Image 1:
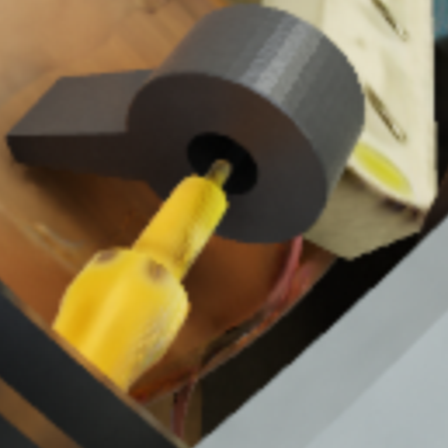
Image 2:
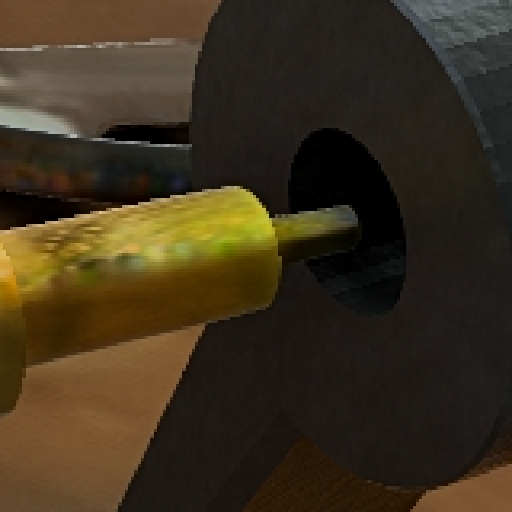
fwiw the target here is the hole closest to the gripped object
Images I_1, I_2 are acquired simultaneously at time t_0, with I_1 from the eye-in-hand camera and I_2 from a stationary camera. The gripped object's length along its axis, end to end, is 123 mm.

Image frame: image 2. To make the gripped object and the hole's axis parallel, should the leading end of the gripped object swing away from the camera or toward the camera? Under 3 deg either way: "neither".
neither
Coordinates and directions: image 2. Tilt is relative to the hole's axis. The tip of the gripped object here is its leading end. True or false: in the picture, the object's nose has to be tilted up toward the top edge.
True
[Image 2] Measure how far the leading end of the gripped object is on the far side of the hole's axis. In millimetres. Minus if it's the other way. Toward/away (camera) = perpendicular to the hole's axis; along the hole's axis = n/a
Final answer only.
-0.5
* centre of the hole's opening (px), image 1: (221, 164)
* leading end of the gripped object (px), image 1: (222, 167)
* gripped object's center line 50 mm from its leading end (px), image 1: (116, 326)
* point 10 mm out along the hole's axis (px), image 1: (202, 193)
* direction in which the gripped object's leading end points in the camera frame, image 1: [0.46, -0.58, 0.67]
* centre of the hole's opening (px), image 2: (347, 224)
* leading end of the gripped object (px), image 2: (347, 227)
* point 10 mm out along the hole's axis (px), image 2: (254, 252)
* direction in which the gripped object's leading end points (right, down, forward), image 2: [0.79, -0.19, 0.58]
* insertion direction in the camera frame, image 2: [0.78, -0.26, 0.57]
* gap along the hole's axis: 0.3 mm
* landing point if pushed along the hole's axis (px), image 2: (350, 226)
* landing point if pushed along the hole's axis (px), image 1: (223, 166)
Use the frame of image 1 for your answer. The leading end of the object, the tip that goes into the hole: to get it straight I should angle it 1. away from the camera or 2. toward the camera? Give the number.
2
